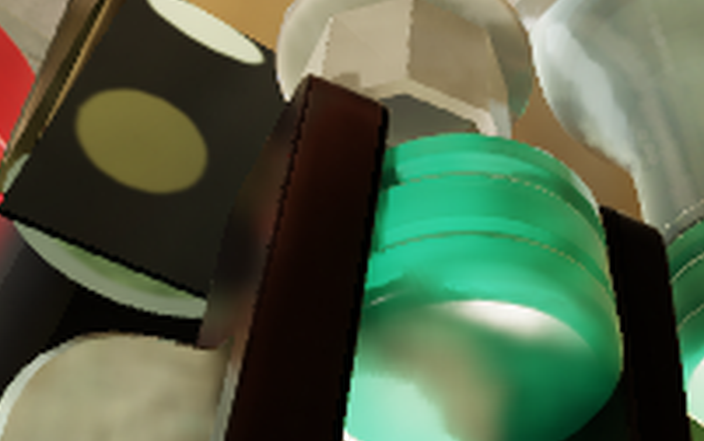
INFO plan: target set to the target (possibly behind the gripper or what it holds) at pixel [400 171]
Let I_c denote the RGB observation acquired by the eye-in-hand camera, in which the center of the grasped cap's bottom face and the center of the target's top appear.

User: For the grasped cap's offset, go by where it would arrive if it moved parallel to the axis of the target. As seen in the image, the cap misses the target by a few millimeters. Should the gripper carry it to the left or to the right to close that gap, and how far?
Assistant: To the left, 6 mm

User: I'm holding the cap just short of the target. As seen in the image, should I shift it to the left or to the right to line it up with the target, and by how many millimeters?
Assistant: To the left, 6 mm

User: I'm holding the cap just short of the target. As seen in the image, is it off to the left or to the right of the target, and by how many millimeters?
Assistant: To the right, 6 mm

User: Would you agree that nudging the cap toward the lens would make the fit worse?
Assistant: No

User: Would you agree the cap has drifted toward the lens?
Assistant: No
